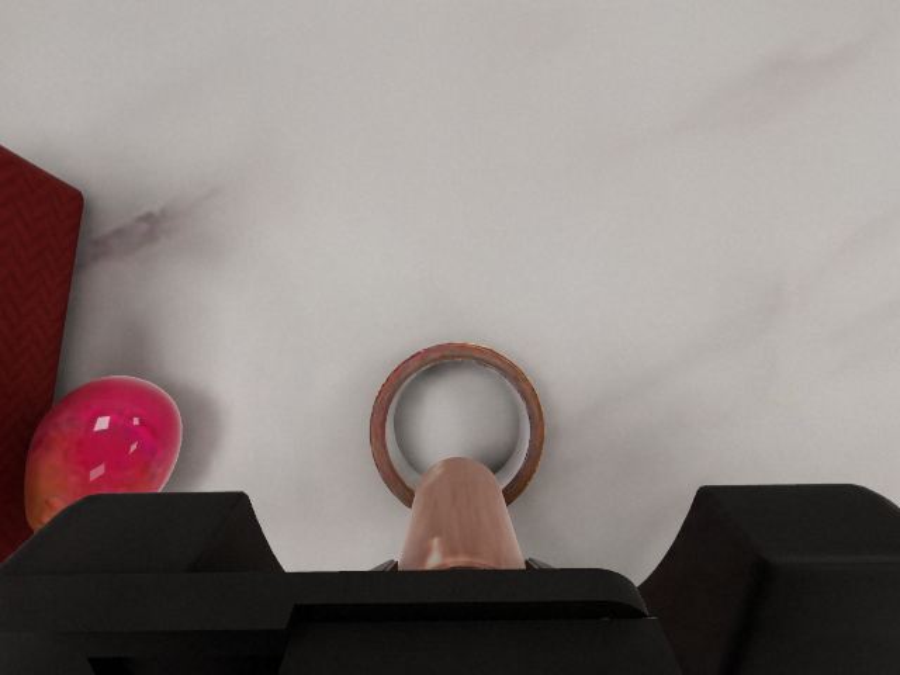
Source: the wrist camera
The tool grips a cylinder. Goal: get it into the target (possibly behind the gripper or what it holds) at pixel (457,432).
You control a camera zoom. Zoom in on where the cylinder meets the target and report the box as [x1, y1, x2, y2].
[190, 210, 630, 650]
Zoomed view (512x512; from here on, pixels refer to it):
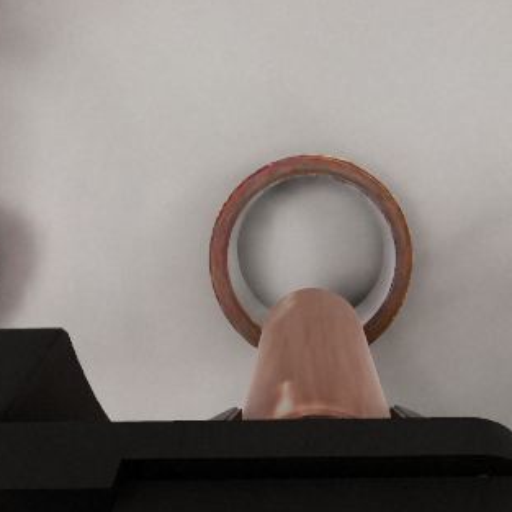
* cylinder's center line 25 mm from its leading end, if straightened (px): (314, 358)
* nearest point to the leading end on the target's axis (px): (311, 264)
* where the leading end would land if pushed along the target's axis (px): (311, 327)
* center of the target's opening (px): (311, 259)

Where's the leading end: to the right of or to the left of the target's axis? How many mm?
0.4 mm right
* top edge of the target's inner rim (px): (310, 173)
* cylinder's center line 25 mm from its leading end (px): (313, 363)

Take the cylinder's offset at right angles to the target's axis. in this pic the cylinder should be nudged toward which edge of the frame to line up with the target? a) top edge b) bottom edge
a

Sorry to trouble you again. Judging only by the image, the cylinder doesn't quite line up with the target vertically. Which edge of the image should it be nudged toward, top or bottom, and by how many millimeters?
Top, 30.7 mm
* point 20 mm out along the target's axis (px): (312, 266)
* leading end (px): (312, 338)

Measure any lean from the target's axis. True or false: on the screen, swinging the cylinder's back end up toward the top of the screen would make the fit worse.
False
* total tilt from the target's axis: 4°
